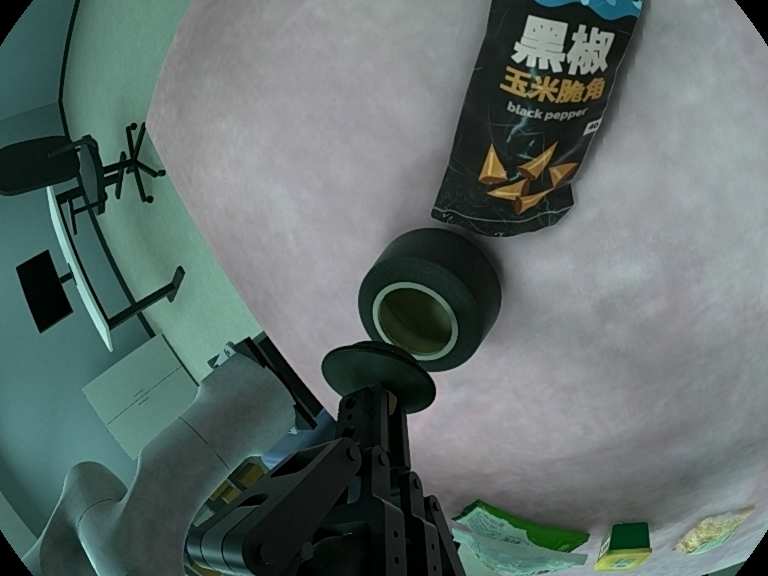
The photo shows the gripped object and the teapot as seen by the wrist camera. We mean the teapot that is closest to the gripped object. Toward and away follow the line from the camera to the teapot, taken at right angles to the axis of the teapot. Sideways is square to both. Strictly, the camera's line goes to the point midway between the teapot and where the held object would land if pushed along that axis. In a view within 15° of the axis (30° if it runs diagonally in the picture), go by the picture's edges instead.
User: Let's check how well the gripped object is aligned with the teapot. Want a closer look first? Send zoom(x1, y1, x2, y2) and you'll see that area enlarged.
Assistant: zoom(310, 260, 480, 430)
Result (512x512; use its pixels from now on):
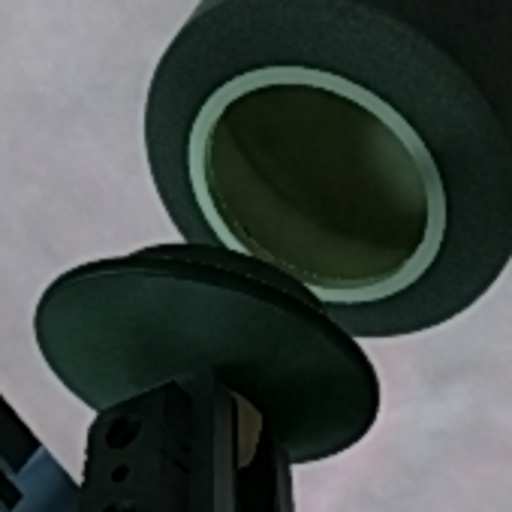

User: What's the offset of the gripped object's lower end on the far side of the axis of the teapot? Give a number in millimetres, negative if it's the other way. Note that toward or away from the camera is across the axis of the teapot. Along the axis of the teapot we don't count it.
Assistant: +0.1

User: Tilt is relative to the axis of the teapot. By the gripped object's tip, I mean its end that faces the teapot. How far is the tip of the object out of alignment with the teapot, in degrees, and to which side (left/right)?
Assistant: 15.4 degrees, left

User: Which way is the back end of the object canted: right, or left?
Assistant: It's canted right.

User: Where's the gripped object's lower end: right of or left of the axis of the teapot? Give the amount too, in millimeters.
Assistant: Right, 0.1 mm

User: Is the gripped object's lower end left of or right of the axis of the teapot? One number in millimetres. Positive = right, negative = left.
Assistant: +0.1

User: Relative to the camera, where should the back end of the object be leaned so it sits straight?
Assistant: Toward the camera

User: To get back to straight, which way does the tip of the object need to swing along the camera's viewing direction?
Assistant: Away from the camera
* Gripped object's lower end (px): (220, 319)
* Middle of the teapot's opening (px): (311, 193)
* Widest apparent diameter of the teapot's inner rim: 241 px
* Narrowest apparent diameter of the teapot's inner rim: 185 px
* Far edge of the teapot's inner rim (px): (261, 262)
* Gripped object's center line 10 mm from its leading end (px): (205, 366)
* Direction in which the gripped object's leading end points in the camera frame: [0.25, -0.64, 0.73]
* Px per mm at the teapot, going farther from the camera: 3.7
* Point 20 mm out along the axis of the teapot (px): (271, 247)
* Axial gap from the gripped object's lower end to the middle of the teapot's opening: 42.2 mm
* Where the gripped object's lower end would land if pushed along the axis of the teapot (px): (311, 193)
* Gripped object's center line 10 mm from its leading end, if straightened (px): (193, 355)
